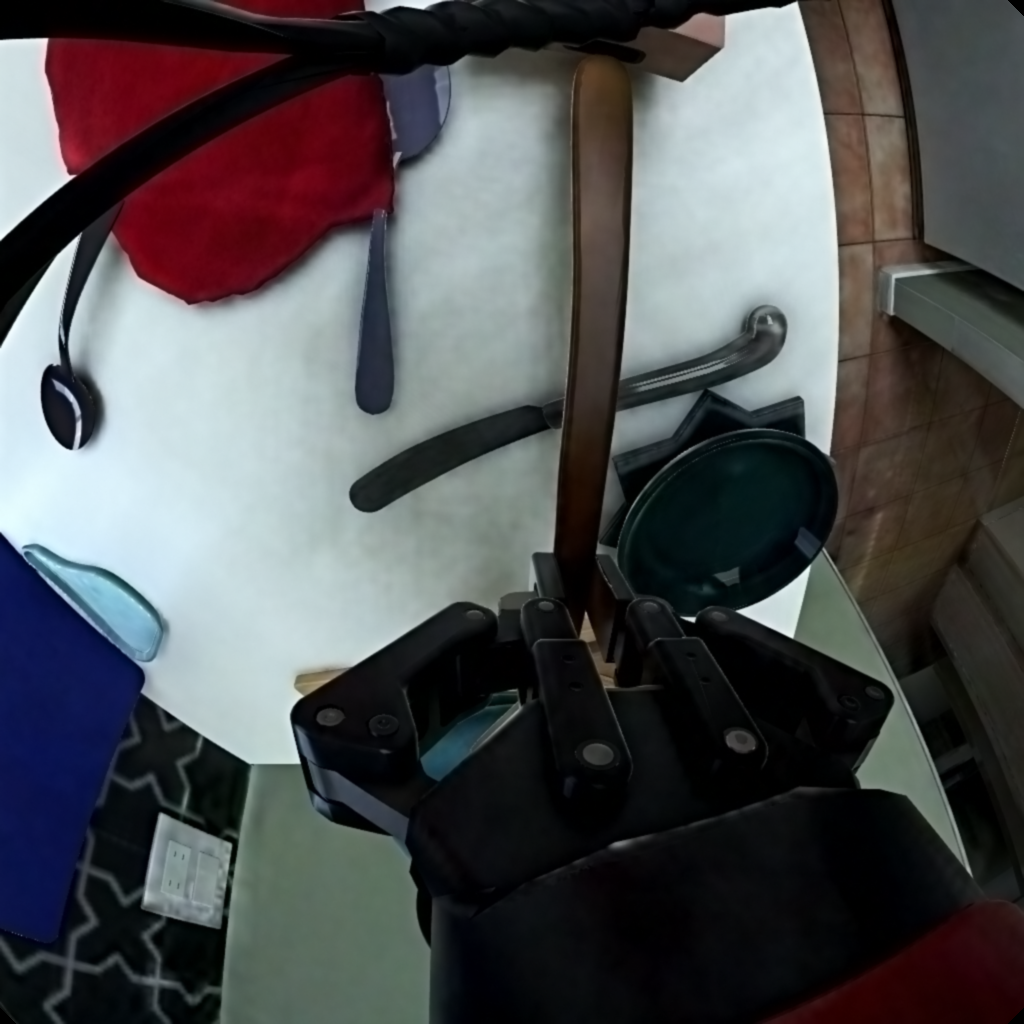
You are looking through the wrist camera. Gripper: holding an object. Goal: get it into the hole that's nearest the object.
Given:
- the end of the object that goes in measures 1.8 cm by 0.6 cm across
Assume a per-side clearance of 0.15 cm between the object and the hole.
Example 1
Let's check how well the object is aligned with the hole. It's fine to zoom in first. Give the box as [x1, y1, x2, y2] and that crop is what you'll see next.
[480, 0, 740, 260]
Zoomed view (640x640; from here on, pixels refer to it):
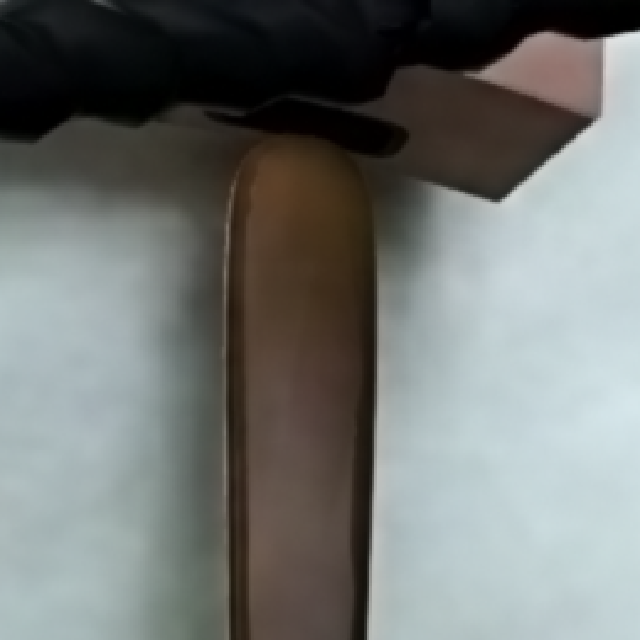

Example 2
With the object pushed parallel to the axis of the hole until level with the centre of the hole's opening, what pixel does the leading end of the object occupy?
(305, 134)

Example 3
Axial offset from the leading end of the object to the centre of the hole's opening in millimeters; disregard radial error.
1 mm

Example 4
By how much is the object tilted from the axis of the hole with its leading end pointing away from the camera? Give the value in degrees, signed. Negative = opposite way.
+1

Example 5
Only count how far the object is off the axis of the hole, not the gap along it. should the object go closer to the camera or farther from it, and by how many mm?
closer to the camera, 4 mm

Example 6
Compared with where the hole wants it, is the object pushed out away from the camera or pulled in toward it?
Pushed out

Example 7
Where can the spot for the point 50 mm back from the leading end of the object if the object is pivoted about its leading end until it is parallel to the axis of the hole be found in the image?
(261, 485)

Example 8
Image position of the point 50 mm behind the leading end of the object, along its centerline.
(292, 487)

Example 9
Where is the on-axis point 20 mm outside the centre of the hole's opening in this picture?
(290, 250)

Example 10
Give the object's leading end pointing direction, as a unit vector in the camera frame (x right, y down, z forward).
[0.05, -0.92, -0.39]

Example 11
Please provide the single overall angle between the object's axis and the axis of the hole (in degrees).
4 degrees
